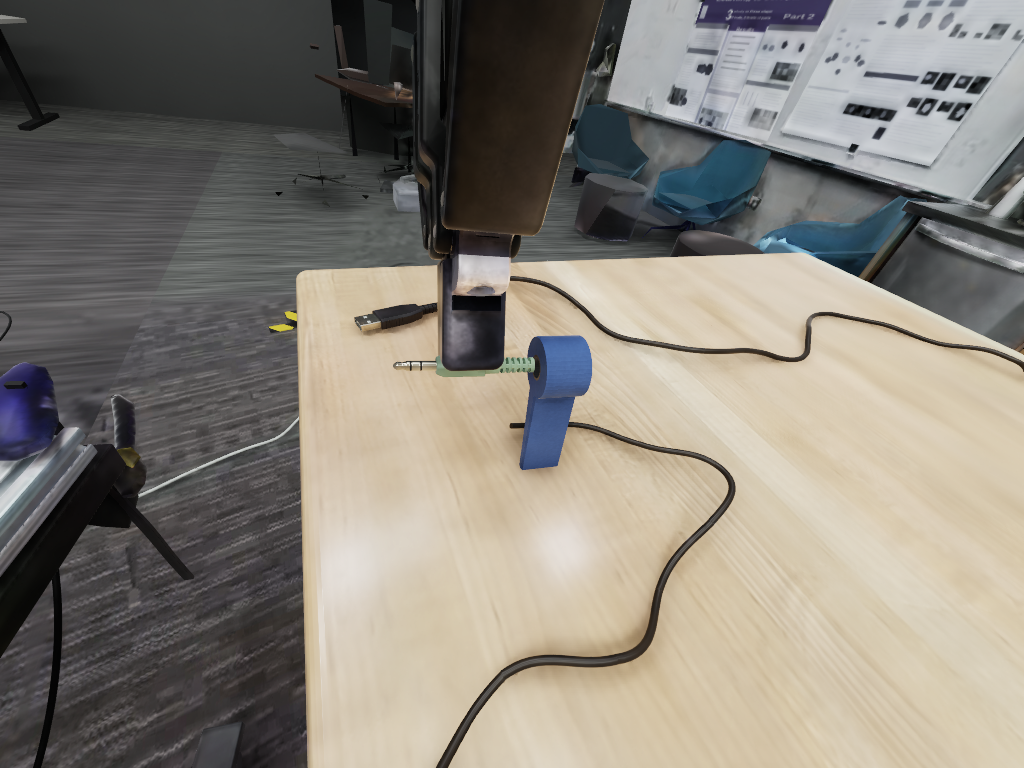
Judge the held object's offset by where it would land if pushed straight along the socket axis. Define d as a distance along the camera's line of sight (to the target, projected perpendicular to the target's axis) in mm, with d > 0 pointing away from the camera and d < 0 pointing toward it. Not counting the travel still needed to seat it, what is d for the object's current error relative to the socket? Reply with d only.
-5.1

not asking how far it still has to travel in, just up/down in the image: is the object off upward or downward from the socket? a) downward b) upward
b

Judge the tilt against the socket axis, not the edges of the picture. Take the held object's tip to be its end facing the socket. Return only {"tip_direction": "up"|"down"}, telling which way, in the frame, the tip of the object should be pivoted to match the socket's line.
{"tip_direction": "up"}
